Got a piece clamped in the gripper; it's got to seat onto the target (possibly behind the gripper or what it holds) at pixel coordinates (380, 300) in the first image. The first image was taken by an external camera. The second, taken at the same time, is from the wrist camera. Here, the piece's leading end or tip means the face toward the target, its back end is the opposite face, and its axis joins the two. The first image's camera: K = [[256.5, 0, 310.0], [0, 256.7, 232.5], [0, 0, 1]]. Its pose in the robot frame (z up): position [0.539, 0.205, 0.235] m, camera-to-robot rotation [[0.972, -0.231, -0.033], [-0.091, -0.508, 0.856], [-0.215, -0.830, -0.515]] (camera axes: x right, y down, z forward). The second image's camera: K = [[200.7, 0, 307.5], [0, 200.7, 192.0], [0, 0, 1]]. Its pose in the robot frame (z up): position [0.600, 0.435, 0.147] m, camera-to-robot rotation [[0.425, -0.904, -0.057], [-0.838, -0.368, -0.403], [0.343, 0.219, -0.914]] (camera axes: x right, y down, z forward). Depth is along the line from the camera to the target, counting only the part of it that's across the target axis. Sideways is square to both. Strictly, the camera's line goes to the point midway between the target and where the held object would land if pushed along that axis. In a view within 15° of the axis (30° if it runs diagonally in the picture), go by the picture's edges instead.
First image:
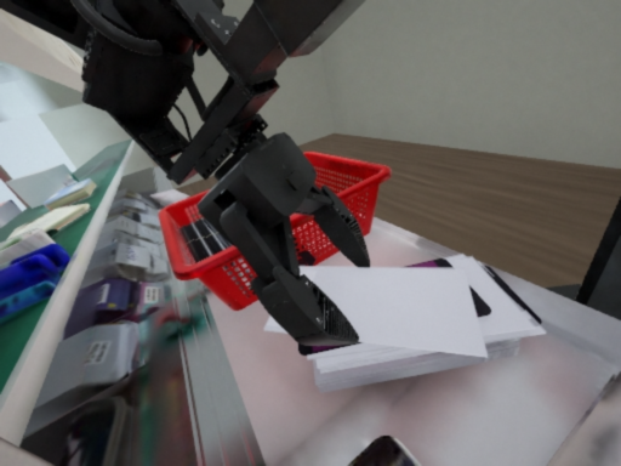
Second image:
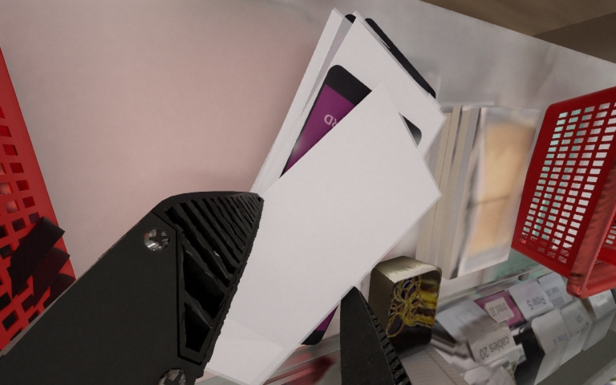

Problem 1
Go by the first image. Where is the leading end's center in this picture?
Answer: [364, 299]

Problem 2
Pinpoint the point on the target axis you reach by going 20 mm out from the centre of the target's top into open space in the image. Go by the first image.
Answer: [378, 285]

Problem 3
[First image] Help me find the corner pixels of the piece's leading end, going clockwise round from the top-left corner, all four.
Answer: [295, 266], [464, 269], [487, 357], [263, 330]

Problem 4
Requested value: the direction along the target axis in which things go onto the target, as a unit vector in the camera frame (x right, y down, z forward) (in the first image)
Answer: [0.22, 0.83, 0.52]

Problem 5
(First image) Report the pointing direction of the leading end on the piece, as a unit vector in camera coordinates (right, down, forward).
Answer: [0.23, 0.82, 0.52]

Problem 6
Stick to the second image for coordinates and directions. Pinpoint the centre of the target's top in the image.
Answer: [325, 226]

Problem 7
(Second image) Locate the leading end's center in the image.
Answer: [313, 248]

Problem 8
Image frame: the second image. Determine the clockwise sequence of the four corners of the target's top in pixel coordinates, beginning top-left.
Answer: [333, 58], [425, 132], [318, 346], [205, 338]

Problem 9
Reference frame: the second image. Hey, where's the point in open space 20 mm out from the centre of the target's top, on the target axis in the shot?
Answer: [341, 241]

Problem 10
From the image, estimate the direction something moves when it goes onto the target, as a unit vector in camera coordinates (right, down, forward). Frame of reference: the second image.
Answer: [-0.34, -0.22, 0.91]

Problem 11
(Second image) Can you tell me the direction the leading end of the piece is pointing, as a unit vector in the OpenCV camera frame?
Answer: [-0.34, -0.24, 0.91]

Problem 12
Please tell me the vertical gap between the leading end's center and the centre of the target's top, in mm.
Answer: 3 mm

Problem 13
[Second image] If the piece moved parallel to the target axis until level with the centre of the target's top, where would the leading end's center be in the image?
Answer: [311, 245]

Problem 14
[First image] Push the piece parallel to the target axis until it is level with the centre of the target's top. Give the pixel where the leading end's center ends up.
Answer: [365, 301]

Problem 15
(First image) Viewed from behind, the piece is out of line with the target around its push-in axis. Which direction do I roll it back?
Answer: Counterclockwise

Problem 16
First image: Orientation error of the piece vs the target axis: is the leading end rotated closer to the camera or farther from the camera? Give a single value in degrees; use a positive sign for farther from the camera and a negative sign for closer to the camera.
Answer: +1

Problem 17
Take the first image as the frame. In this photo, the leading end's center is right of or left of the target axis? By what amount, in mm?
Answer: left, 14 mm

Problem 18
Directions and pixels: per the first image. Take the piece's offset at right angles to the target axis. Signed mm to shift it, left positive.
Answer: -14 mm

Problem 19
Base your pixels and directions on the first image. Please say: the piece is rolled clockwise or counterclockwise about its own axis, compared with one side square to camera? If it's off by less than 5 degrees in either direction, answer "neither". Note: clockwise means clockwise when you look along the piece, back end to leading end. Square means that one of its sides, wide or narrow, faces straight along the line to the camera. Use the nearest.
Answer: clockwise

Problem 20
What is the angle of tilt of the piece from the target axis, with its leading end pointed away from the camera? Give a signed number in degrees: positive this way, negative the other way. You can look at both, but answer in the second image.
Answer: -1
